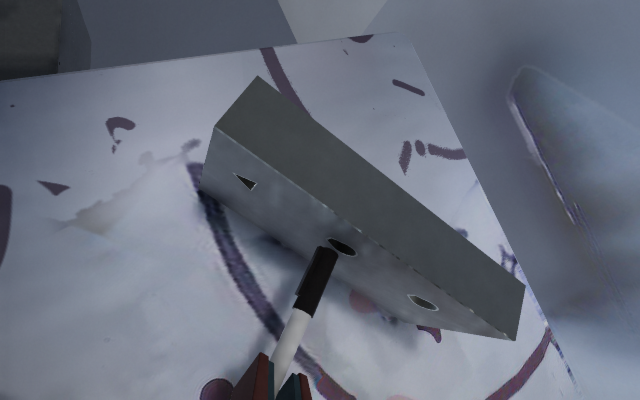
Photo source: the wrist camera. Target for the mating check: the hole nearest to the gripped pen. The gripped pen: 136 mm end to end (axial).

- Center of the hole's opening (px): (341, 247)
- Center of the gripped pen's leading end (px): (328, 250)
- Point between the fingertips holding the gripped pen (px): (270, 389)
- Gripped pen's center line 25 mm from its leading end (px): (308, 294)
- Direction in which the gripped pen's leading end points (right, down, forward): [0.41, -0.77, 0.49]
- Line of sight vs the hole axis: 71 deg
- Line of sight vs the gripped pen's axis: 68 deg
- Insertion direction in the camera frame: [0.45, -0.79, 0.42]
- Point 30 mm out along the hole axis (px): (316, 298)
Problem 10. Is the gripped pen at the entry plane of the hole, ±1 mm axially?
No
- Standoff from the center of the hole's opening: 6 mm
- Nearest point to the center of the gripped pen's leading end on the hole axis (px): (337, 256)
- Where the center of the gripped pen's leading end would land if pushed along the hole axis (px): (333, 241)
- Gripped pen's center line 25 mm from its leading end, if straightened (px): (306, 294)
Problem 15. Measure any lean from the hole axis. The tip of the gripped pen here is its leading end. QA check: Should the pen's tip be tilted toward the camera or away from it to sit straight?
The tip should be tilted 4° toward the camera.
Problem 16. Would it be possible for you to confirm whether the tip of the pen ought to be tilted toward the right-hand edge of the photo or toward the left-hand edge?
It ought to be tilted toward the right-hand edge.
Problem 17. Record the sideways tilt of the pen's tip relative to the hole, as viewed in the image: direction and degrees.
Left, 2°
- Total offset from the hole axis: 6 mm
